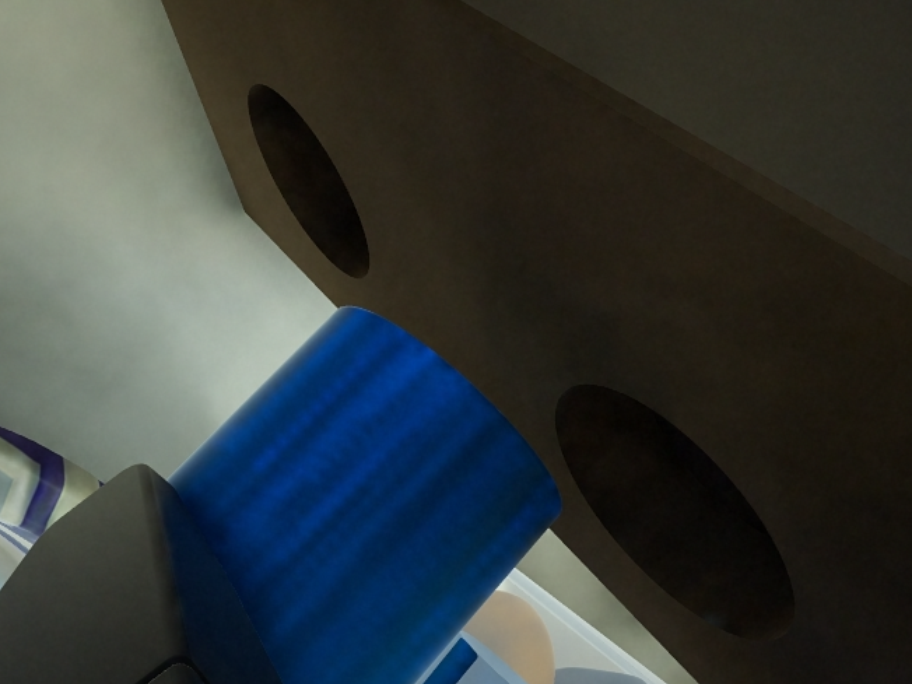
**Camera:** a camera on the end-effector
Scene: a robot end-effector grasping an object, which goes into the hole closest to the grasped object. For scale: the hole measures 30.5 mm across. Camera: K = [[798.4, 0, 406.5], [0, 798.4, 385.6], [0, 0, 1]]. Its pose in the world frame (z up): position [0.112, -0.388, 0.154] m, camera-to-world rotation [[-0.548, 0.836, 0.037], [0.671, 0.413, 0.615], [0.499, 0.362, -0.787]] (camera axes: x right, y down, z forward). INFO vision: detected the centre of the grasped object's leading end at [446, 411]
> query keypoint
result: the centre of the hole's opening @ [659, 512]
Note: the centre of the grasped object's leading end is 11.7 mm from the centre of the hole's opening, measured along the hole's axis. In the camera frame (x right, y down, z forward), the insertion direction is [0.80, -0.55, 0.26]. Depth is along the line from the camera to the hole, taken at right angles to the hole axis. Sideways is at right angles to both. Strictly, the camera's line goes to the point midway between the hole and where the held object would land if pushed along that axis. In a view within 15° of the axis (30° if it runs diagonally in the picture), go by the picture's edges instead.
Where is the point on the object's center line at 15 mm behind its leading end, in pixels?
[342, 524]
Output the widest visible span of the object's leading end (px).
301
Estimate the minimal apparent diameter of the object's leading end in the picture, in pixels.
66
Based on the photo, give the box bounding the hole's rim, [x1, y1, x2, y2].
[555, 384, 794, 640]
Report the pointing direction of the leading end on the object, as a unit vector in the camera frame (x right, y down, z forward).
[0.67, -0.71, 0.21]
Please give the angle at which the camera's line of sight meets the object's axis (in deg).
78
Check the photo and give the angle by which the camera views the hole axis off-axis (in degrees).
67
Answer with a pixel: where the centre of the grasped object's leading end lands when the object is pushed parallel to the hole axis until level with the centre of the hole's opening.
[536, 348]
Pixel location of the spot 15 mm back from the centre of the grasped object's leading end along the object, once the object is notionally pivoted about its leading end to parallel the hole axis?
[321, 499]
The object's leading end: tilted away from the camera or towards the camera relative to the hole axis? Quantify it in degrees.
5 degrees towards
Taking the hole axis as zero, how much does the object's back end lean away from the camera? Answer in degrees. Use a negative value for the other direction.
5
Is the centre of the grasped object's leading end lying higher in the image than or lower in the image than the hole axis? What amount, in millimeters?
20 mm higher
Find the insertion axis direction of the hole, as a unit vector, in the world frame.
[-0.88, 0.47, 0.00]
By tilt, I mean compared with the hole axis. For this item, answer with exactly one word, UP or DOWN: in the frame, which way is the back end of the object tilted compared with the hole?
DOWN
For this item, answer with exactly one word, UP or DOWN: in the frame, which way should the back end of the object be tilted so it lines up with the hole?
UP
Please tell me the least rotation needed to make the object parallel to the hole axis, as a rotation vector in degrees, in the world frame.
[2, 4, -11]
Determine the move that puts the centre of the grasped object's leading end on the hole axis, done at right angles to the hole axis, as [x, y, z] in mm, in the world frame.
[7.1, 13.4, 13.7]
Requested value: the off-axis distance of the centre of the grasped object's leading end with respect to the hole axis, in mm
20
